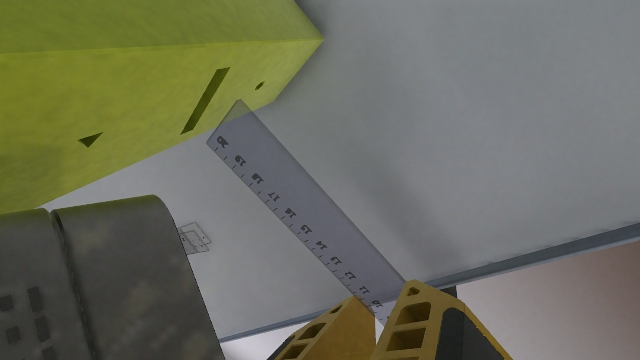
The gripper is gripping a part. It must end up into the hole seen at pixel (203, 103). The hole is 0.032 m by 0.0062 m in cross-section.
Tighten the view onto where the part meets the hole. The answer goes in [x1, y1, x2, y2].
[60, 10, 410, 360]
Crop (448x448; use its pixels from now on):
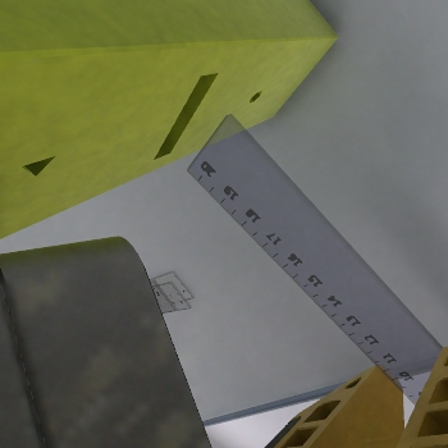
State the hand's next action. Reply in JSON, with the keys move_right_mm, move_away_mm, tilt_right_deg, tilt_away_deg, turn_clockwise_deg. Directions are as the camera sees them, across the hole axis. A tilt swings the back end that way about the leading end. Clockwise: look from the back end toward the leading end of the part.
{"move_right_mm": -0.2, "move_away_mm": -12.3, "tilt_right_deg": 0, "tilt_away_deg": -1, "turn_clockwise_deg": -1}
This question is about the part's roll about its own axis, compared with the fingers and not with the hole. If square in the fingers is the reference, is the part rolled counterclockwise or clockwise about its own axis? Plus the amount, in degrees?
0.0 deg
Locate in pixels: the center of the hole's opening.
[183, 120]
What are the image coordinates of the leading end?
[206, 143]
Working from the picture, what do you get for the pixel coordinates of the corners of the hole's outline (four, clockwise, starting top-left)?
[201, 75], [218, 72], [170, 153], [153, 160]
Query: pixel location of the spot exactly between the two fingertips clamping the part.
[419, 365]
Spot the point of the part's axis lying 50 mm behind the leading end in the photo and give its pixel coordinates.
[317, 261]
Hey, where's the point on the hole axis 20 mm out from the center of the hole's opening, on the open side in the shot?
[238, 177]
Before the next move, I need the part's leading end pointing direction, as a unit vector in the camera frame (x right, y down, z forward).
[-0.66, -0.73, -0.17]
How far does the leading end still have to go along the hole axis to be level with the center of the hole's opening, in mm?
4.8 mm
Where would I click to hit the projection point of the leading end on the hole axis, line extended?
[196, 134]
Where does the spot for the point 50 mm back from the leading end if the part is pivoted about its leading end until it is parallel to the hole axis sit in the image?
[318, 261]
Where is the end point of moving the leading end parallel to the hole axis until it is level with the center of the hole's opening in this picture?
[195, 131]
